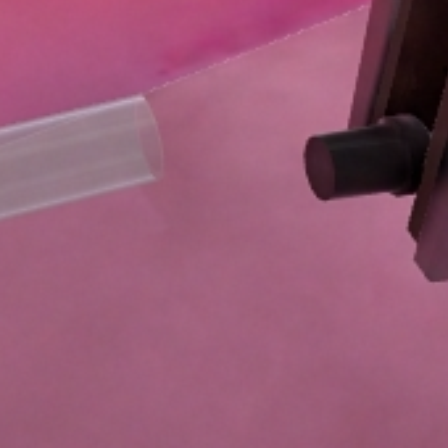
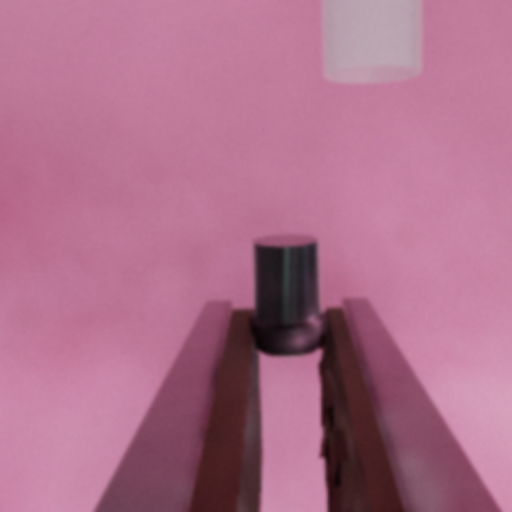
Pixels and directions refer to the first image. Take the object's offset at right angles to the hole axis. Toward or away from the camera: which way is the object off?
Toward the camera
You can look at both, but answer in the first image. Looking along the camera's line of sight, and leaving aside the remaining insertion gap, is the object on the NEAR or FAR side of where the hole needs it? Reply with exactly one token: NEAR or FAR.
NEAR
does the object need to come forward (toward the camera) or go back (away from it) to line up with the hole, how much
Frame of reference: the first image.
back, 5.5 mm
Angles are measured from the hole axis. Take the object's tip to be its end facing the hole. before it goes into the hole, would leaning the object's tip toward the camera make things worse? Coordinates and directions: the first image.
yes
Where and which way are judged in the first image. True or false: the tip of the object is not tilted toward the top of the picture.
False
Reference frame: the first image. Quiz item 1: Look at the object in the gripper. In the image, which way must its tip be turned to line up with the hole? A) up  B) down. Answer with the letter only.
B
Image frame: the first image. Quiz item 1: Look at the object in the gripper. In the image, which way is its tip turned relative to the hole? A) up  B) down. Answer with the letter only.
A
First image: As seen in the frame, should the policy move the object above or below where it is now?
Above
